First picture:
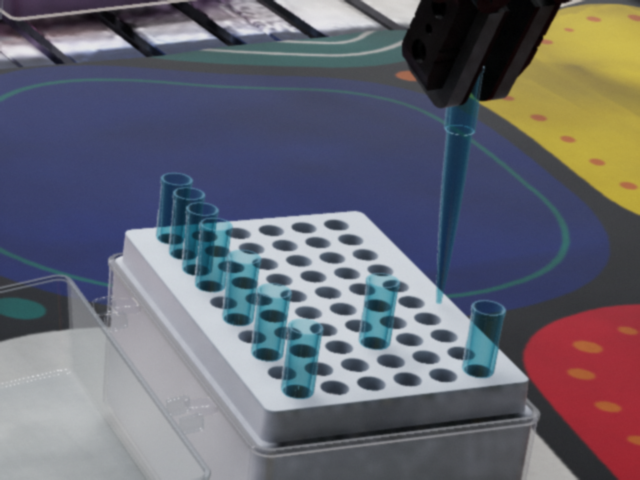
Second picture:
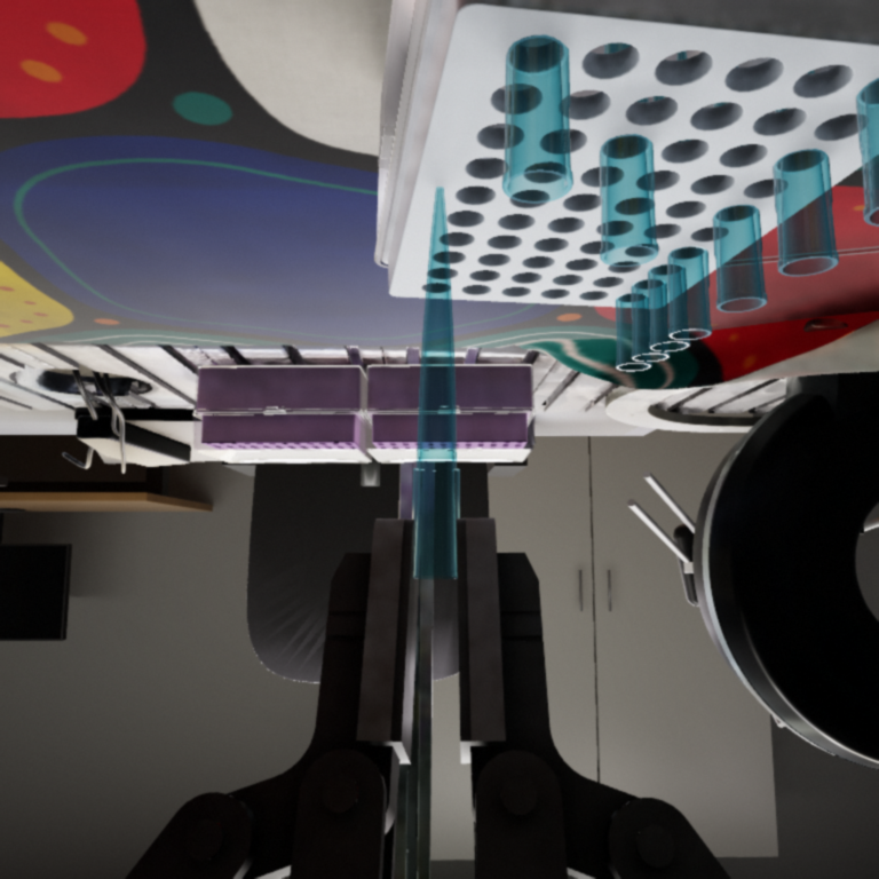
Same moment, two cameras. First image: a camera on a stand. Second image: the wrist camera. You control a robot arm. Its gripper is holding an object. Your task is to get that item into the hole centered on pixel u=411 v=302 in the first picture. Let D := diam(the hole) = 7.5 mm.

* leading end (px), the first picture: [438, 303]
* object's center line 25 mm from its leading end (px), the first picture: [448, 221]
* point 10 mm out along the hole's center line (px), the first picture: [415, 270]
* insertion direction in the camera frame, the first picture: [-0.10, 0.90, 0.41]
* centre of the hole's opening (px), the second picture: [475, 195]
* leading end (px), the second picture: [439, 188]
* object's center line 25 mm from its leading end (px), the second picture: [438, 320]
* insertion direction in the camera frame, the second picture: [0.00, -0.99, 0.14]
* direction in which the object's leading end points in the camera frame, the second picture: [0.01, -0.99, 0.10]
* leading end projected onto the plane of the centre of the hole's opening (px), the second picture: [439, 187]
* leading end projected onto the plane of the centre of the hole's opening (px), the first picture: [438, 303]

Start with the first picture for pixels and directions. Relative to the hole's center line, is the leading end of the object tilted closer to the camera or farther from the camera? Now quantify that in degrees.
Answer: 2° closer

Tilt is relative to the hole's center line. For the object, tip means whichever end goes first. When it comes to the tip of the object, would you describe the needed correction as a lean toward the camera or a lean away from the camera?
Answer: Away

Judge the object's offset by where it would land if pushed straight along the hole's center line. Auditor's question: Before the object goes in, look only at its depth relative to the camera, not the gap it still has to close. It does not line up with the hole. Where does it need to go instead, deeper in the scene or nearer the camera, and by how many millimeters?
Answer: Nearer the camera, 1 mm

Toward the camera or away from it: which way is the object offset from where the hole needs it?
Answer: Away

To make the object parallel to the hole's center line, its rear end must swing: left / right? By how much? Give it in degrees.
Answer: 1° right

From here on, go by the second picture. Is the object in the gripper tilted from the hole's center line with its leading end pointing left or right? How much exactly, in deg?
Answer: 1° right
